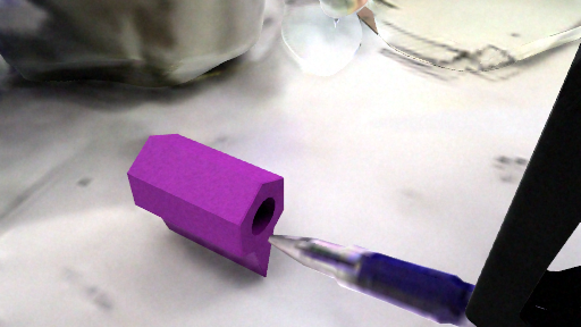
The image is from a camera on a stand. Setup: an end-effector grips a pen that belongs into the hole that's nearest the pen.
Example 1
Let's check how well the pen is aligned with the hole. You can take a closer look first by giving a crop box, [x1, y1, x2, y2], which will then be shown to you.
[170, 117, 380, 327]
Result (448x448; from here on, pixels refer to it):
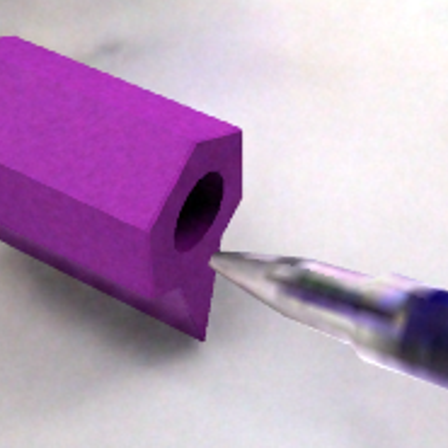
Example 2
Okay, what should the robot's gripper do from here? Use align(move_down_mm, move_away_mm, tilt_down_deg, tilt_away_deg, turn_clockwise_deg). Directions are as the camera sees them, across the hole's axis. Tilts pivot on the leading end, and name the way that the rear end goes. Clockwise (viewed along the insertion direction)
align(-5.1, 1.6, 5, 8, 0)
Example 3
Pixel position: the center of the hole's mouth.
(199, 213)
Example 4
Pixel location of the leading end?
(214, 259)
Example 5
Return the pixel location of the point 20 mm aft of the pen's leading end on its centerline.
(338, 301)
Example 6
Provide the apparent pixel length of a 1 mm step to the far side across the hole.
2.7
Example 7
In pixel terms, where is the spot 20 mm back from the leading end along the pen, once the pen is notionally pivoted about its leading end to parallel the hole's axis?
(339, 317)
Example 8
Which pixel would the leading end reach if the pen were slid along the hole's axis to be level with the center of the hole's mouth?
(180, 243)
